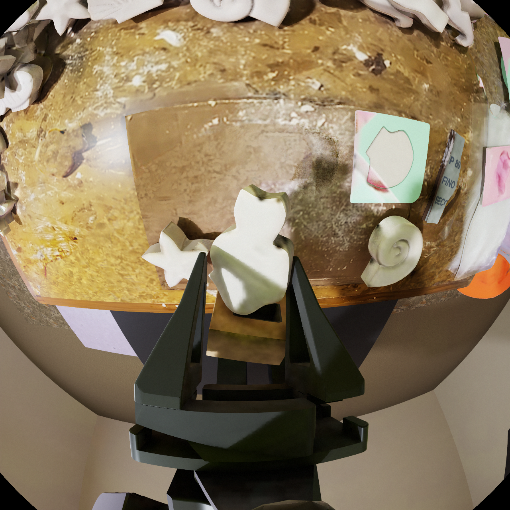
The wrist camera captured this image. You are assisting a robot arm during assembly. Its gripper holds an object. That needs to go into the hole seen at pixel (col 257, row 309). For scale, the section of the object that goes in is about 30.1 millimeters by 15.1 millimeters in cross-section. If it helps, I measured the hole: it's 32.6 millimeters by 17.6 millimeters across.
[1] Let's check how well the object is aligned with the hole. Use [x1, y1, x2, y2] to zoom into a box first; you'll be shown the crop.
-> [140, 140, 370, 370]
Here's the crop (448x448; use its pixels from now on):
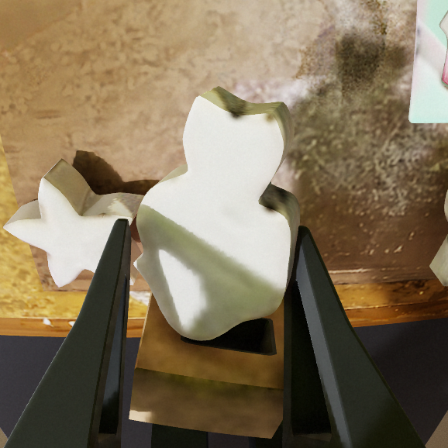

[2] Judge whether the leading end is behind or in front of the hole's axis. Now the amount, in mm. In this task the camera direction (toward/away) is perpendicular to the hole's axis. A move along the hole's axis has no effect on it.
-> In front, 6 mm

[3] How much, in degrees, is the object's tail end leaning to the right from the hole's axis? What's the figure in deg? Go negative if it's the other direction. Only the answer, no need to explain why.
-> 1

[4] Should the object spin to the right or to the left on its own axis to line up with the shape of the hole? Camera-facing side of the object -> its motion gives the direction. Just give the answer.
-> Right

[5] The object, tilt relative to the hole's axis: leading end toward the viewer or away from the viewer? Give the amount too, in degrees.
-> Away, 1 deg

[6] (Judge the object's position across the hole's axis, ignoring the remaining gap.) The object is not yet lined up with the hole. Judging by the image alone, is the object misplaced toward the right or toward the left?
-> Toward the left

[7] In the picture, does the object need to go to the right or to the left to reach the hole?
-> It needs to go to the right.

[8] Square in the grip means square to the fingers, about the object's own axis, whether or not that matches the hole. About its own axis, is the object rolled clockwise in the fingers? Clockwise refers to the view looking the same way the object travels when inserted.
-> Yes

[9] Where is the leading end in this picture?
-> (191, 324)

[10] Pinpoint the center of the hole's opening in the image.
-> (228, 330)

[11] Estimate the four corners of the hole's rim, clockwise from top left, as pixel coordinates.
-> (186, 306), (270, 320), (272, 354), (182, 340)

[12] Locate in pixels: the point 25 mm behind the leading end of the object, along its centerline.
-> (205, 271)

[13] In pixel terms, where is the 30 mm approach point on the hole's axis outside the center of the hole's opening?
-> (248, 267)

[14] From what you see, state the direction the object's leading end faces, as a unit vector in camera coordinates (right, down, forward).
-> [-0.22, 0.81, 0.55]

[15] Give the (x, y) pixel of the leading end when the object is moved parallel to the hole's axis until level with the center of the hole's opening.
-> (190, 332)

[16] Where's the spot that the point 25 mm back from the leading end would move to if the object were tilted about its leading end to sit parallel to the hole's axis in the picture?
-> (204, 270)
